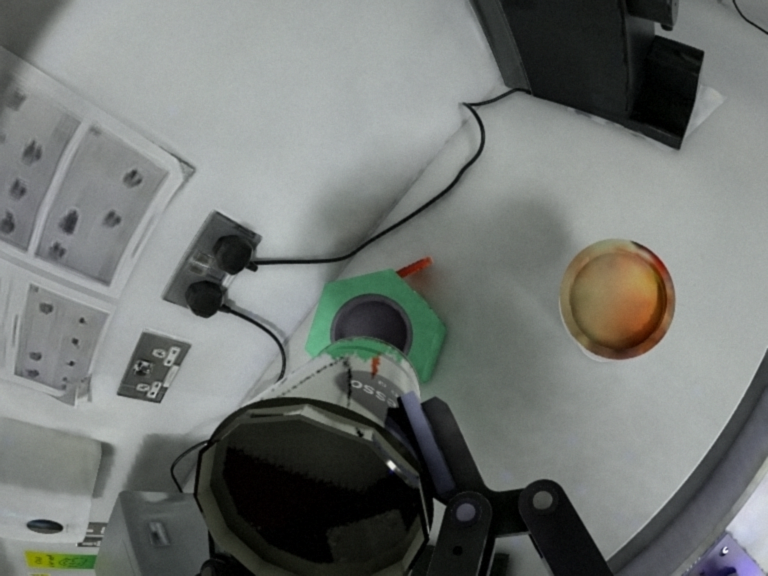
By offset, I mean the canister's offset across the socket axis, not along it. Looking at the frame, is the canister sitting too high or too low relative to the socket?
Too low
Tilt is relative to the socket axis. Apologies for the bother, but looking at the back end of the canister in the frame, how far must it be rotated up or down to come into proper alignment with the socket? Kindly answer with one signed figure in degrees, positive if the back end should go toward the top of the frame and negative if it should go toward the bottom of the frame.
+6°
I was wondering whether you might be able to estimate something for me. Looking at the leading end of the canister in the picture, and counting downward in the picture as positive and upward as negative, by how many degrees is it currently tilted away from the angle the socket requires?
-6°
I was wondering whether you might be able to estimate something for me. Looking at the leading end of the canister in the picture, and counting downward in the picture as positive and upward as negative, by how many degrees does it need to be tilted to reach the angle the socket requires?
+6°
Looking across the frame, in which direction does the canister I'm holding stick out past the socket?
To the right.
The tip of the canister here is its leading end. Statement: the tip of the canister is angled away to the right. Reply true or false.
true
